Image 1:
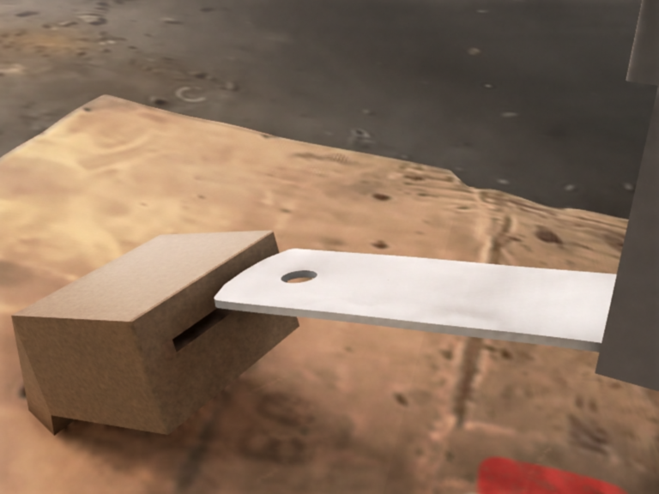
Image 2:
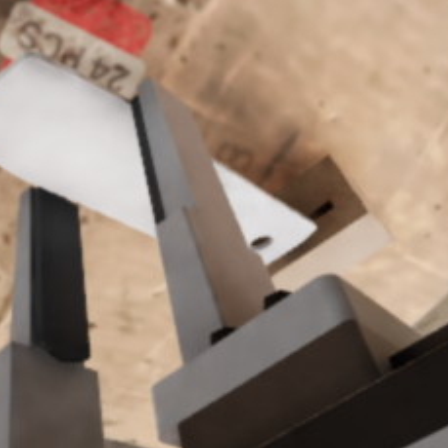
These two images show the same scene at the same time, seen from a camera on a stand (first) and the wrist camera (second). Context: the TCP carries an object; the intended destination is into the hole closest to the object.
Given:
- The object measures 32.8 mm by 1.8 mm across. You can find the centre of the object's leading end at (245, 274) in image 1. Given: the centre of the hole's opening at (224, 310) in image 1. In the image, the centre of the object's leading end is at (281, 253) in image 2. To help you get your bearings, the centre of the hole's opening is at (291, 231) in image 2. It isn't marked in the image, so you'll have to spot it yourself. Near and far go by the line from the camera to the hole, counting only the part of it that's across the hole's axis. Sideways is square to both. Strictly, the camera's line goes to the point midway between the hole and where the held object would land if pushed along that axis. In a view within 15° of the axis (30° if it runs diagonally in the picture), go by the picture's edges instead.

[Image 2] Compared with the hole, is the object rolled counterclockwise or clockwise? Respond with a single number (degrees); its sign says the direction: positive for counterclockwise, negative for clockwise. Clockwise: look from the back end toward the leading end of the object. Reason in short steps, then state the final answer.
Across its leading end, its midline runs from (255, 269) to (307, 236)
Matched to the hole, that would run from (255, 271) to (307, 235)
So it's rolled about 3° clockwise
So: -3

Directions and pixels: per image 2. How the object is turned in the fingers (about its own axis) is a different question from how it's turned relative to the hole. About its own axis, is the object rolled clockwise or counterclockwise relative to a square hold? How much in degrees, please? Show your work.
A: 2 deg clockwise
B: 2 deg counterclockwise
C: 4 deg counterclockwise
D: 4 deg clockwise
Across its leading end, its midline runs from (255, 269) to (307, 236)
Square in the fingers, that would run from (255, 270) to (307, 236)
So it's rolled about 2° clockwise
So: A

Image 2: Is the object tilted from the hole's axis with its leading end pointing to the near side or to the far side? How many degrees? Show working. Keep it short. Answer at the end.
Leading end at (281, 253)
50 mm back along its center line: (197, 207)
If it were straight, that would be at (213, 217)
The difference has a component of 19.0 px to the far side
At about 2.99 px/mm, that's 19.0 / 2.99 = 6.4 mm
Its back end leans asin(6.4 / 50) = 7° that way, so its leading end points to the near side
So: near side, 7 deg
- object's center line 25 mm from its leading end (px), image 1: (340, 283)
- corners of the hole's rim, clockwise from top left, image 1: (172, 339), (266, 273), (269, 285), (176, 352)
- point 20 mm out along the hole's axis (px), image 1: (293, 312)
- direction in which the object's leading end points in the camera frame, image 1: [-0.87, -0.06, 0.49]
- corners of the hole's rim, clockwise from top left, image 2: (250, 254), (329, 200), (334, 207), (254, 261)
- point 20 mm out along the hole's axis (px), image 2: (269, 216)
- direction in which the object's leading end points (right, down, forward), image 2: [0.58, 0.33, 0.75]
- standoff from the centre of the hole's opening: 3.2 mm
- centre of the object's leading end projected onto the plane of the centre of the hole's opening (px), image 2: (284, 255)
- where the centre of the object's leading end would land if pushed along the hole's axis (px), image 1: (234, 274)
